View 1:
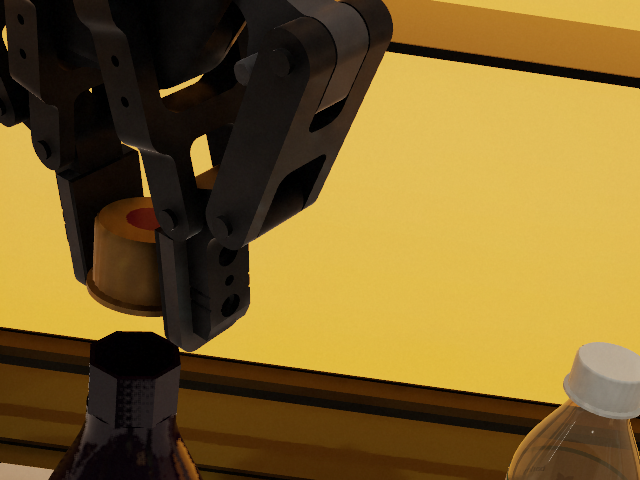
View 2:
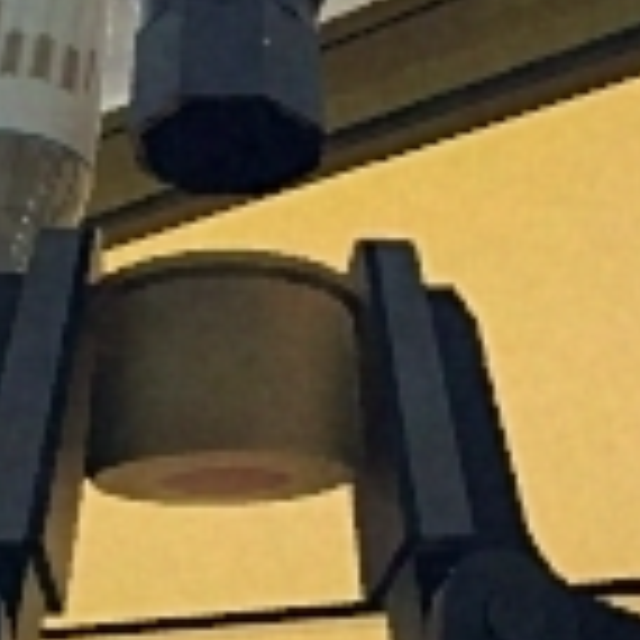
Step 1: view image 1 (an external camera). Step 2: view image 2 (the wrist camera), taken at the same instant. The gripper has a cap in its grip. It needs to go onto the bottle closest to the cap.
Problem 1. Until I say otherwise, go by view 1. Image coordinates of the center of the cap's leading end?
x=149, y=285
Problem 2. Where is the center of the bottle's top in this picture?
x=135, y=353
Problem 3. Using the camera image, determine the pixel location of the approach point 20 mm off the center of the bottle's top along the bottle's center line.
x=139, y=291
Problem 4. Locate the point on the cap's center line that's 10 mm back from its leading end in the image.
x=151, y=252
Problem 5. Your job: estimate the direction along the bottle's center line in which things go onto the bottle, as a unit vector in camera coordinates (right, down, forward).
[-0.14, 0.89, 0.43]
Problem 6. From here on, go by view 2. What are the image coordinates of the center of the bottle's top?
x=228, y=151
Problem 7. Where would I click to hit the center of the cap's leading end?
x=227, y=309
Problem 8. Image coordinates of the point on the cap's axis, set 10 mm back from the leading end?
x=226, y=390
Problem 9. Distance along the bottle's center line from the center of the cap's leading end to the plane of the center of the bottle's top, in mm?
20.4 mm
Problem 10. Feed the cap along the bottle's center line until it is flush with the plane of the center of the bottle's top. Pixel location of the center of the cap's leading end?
x=229, y=166
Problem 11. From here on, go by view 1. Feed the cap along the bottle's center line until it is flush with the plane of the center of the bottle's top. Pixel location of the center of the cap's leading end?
x=144, y=349
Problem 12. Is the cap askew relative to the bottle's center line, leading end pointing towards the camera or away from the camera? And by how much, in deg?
0 degrees
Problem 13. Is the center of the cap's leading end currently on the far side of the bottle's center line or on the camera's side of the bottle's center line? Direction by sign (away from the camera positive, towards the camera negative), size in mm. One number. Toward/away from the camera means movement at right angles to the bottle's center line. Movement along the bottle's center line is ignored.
2.6
